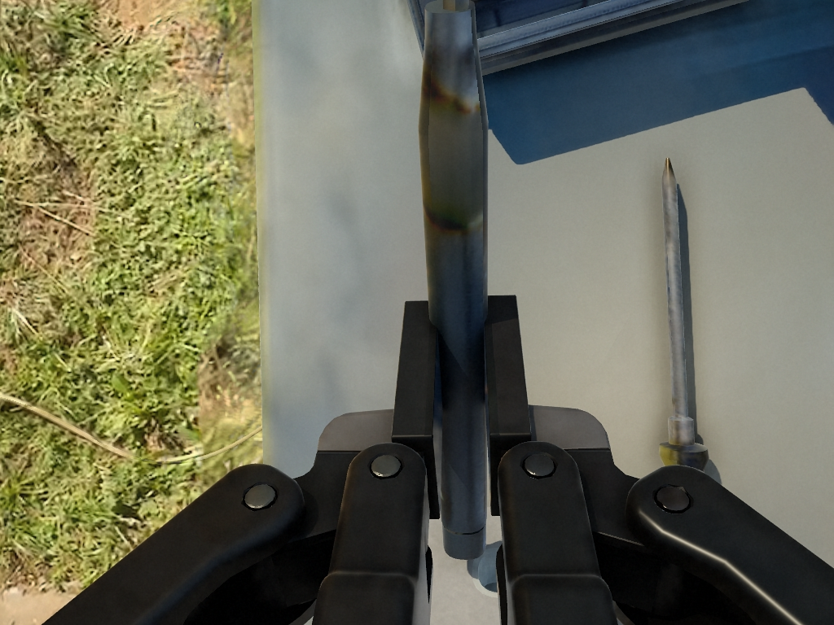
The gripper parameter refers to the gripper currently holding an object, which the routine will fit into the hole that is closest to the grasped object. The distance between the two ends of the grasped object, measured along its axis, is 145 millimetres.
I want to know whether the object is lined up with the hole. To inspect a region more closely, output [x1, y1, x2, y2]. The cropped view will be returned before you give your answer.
[340, 385, 580, 625]
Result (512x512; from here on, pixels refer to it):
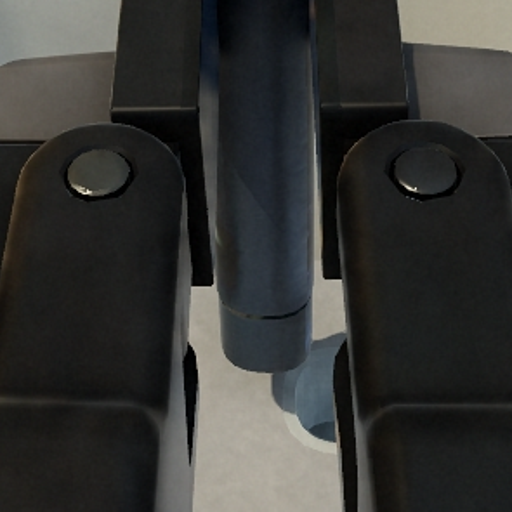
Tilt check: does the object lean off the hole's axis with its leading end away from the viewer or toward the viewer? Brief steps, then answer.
If it were straight, the object would be seen about 39° from end-on
It's seen about 35° from end-on
Its back end leans 39 - 35 = 4° toward the viewer, so its leading end points away from the viewer
Final answer: away
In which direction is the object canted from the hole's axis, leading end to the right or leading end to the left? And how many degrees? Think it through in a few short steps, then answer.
Leading end at (266, 338)
50 mm back along its center line: (258, 35)
If it were straight, that would be at (255, 10)
The difference has a component of 3.8 px to the right
At about 10.02 px/mm, that's 3.8 / 10.02 = 0.4 mm
Its back end leans asin(0.4 / 50) = 0° that way
Final answer: 0°
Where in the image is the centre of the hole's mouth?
(346, 399)
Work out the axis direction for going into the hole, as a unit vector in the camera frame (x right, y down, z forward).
[0.06, 0.83, 0.55]
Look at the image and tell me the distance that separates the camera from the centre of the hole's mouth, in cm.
20.5 cm
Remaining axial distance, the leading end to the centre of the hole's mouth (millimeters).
11.1 mm
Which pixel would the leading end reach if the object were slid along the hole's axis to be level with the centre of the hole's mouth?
(268, 398)
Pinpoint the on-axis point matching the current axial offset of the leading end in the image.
(347, 339)
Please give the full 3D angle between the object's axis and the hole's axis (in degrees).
4°
